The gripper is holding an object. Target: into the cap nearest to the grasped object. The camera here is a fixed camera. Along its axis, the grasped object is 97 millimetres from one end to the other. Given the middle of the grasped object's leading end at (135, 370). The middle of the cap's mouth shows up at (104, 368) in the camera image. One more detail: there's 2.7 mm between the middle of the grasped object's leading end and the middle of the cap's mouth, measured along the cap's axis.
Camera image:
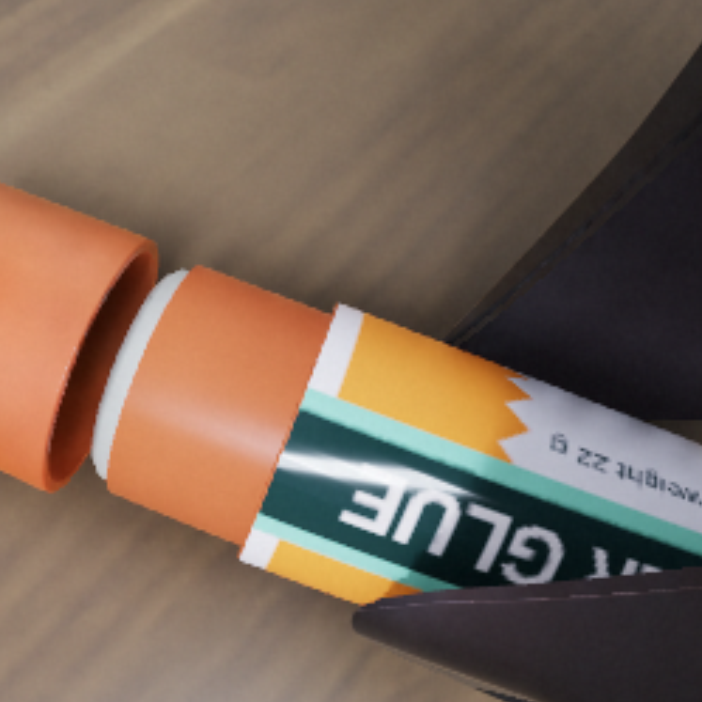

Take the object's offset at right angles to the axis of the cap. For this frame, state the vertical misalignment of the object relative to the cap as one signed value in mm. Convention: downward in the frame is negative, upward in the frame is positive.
+1.0 mm

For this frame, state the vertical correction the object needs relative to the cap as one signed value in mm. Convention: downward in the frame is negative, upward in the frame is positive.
-1.0 mm

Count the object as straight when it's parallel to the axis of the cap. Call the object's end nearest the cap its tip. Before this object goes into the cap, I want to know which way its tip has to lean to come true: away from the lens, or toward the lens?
Toward the lens

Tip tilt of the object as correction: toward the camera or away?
As correction, the tip should be tilted 2° toward the camera.

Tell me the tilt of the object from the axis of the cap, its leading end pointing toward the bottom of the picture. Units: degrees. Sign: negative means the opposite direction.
0

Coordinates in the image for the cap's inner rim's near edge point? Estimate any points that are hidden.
(76, 357)

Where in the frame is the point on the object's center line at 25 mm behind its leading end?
(366, 460)

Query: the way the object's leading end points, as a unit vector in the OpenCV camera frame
[-0.93, -0.36, 0.08]

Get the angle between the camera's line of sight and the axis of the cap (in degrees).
78

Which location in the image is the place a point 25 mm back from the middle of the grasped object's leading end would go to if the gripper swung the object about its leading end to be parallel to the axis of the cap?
(364, 462)

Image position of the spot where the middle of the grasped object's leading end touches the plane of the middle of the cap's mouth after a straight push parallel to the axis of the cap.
(111, 360)

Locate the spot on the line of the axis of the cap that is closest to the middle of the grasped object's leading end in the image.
(129, 378)
